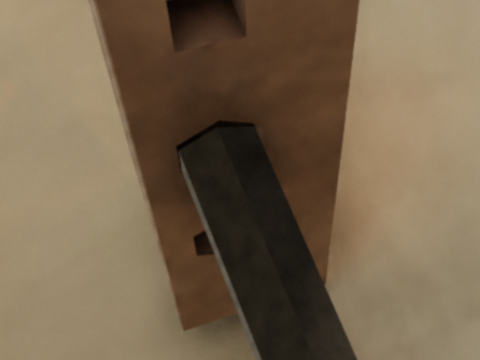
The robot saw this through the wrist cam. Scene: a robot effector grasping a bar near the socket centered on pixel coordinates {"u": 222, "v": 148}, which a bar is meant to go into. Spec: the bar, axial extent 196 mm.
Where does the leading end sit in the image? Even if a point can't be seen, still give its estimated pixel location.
[217, 148]

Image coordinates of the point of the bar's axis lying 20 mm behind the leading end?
[282, 304]

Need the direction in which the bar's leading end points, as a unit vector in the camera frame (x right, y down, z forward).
[-0.43, -0.84, 0.34]

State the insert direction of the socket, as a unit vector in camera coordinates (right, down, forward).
[-0.39, -0.80, 0.45]

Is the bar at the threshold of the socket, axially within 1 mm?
No

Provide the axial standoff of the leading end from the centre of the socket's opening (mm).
5.9 mm

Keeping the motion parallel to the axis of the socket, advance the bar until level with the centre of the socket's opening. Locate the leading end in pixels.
[203, 109]

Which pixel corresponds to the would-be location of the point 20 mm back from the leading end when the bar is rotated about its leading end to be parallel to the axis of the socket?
[272, 301]

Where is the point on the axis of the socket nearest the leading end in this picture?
[235, 186]

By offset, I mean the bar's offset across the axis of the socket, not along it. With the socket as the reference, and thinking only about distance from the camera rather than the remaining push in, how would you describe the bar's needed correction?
Further from the camera

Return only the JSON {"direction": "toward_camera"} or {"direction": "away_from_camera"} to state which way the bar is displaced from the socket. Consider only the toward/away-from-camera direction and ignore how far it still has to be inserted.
{"direction": "toward_camera"}

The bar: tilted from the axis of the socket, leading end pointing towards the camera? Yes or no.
Yes

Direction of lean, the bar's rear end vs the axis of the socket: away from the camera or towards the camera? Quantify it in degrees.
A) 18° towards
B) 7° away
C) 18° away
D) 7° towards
B

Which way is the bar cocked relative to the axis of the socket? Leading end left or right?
Left

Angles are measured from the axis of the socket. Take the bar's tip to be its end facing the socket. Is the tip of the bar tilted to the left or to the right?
The tip is tilted to the left.
